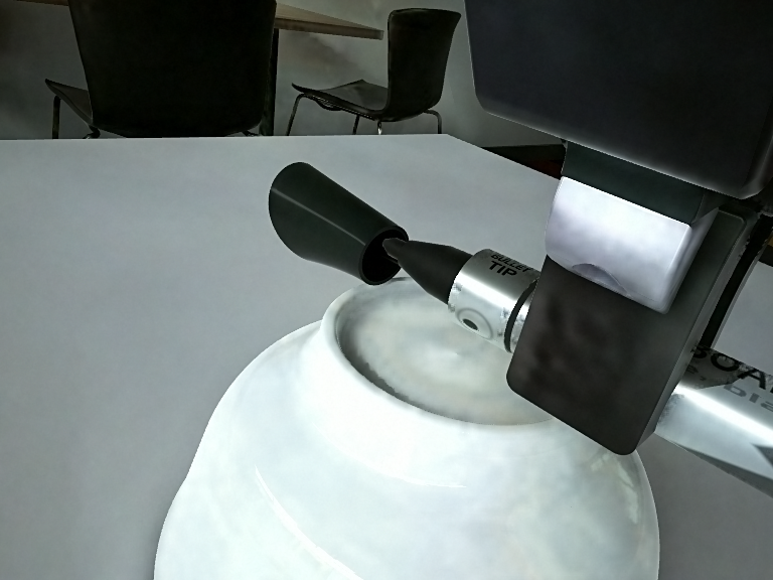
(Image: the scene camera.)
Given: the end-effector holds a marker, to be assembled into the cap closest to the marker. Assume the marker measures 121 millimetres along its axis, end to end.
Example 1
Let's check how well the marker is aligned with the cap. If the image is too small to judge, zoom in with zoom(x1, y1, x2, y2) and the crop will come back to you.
zoom(230, 80, 480, 330)
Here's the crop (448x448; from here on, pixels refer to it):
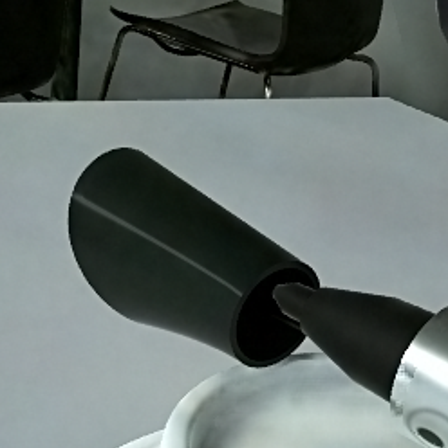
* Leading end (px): (275, 290)
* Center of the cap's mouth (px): (276, 315)
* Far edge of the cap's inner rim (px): (304, 332)
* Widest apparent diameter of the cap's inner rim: 103 px
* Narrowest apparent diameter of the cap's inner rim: 67 px
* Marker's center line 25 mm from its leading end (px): (445, 375)
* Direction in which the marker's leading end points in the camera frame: [-0.72, -0.40, 0.57]
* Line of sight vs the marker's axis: 53 degrees
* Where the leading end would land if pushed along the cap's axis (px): (238, 267)

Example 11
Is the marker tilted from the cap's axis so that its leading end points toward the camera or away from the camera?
Toward

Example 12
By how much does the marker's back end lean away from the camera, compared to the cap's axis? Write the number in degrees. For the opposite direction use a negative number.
4

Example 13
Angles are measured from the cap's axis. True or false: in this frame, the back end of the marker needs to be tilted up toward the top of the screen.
False

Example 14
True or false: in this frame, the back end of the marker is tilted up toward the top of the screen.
True

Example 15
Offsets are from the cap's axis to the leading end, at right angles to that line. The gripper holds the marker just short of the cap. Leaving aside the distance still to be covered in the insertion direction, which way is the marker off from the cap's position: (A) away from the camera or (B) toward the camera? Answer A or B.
B

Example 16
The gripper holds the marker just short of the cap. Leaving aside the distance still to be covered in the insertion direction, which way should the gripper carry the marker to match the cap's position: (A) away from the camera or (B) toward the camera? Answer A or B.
A

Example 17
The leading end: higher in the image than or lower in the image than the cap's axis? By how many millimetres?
Higher, 3 mm
